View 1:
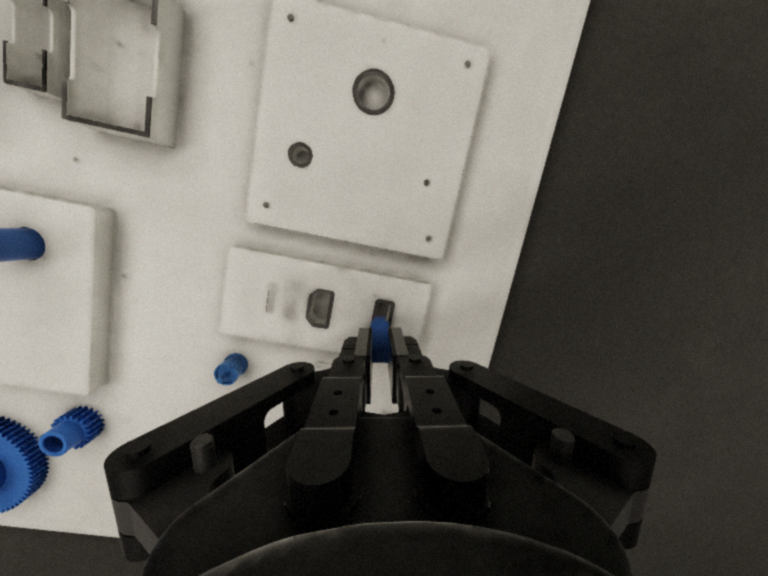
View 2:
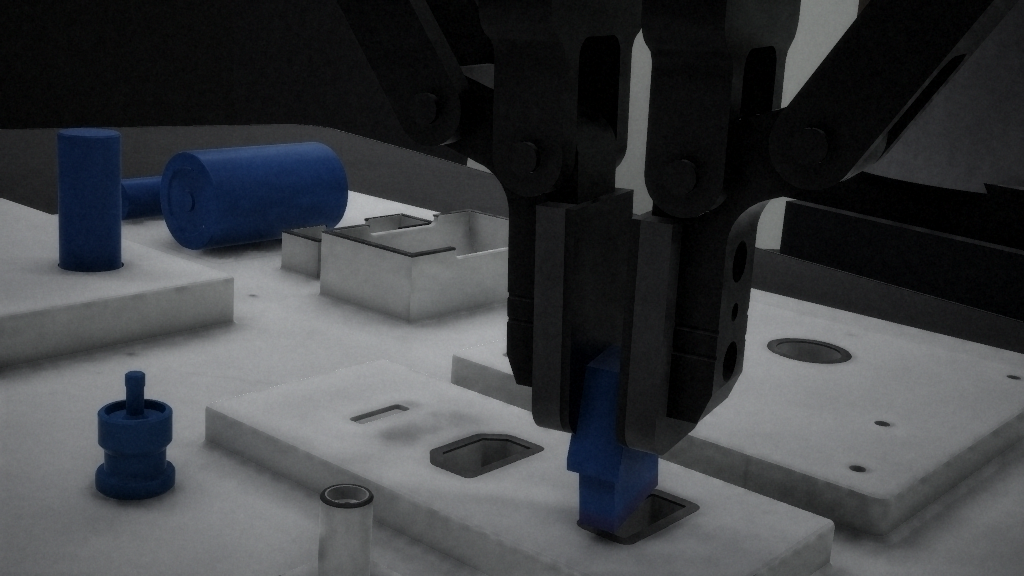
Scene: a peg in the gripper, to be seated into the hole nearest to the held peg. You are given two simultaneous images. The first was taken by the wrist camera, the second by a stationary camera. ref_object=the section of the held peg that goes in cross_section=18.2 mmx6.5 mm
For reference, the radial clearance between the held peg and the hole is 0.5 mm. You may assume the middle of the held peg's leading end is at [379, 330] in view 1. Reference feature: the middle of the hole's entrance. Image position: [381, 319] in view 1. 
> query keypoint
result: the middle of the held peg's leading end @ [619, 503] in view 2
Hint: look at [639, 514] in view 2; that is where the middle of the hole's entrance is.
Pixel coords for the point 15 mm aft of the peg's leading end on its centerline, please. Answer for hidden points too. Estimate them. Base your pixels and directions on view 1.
[379, 343]
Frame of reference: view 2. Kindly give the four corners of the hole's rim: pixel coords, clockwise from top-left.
[588, 523], [652, 492], [687, 506], [624, 538]
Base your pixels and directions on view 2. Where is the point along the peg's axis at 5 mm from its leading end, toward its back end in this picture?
[620, 477]
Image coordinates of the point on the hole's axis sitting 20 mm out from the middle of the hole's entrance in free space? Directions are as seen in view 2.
[650, 406]
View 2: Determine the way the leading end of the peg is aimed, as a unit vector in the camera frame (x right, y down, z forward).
[0.02, 0.94, 0.34]
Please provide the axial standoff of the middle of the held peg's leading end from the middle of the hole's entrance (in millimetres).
4
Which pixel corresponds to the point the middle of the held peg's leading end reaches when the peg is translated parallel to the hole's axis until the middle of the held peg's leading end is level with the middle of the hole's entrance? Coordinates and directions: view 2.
[617, 523]
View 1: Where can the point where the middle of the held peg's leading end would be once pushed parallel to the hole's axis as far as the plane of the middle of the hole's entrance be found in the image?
[379, 328]
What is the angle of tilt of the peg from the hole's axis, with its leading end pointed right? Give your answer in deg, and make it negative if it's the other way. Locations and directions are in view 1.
3
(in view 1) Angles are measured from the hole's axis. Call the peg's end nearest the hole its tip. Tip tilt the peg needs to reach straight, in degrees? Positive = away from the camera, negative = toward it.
+7°
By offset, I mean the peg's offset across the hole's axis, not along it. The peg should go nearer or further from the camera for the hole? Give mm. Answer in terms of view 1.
Nearer, 5 mm.
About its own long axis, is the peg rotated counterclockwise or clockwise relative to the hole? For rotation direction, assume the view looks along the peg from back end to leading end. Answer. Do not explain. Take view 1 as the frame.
Counterclockwise
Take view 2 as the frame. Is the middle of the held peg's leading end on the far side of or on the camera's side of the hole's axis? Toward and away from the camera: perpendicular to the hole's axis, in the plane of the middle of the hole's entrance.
Camera's side
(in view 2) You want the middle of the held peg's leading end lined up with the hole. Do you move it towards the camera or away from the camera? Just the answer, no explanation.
Away
